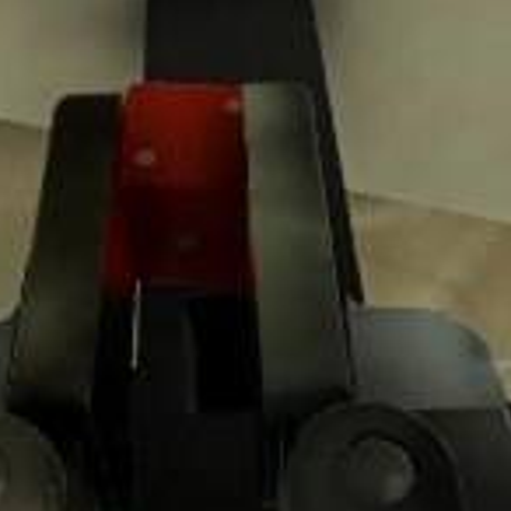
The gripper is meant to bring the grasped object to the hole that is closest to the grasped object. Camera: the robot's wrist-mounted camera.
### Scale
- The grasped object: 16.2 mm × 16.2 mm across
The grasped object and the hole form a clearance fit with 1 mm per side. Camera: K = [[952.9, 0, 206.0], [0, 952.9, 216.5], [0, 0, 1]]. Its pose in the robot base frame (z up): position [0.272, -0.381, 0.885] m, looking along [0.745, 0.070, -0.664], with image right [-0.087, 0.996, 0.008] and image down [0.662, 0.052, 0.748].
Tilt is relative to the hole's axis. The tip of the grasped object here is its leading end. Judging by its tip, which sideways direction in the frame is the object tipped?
Left
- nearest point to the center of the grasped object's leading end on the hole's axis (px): (221, 239)

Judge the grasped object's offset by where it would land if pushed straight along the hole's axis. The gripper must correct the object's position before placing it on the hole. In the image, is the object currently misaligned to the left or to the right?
To the left

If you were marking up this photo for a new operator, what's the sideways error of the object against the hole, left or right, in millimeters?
Left, 2 mm
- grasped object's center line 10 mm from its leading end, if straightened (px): (180, 174)
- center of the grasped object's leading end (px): (198, 233)
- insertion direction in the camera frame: [0.19, 0.65, 0.74]

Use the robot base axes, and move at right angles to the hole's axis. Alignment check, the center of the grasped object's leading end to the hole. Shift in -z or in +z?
+z

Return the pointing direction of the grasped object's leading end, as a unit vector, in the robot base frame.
[0.99, 0.12, 0.01]

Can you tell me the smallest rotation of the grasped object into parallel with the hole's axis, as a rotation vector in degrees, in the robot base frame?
[0, 0, 9]

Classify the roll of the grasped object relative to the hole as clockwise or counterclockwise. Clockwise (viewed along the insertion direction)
clockwise

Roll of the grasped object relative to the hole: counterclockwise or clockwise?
clockwise
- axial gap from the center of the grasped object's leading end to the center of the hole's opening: 22 mm

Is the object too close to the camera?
No.

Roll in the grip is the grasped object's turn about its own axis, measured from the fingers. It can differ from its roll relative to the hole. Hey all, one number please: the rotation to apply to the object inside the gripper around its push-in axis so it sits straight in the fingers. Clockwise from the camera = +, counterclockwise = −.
-7°

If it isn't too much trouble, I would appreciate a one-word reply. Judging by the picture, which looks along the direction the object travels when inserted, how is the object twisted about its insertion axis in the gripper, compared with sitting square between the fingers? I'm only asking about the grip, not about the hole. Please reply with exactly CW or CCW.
CW
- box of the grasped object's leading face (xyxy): [118, 180, 271, 293]
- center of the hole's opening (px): (250, 346)

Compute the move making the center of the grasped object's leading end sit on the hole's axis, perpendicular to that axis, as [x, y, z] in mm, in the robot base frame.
[-0.7, 2.6, 1.4]
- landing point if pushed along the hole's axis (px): (230, 340)
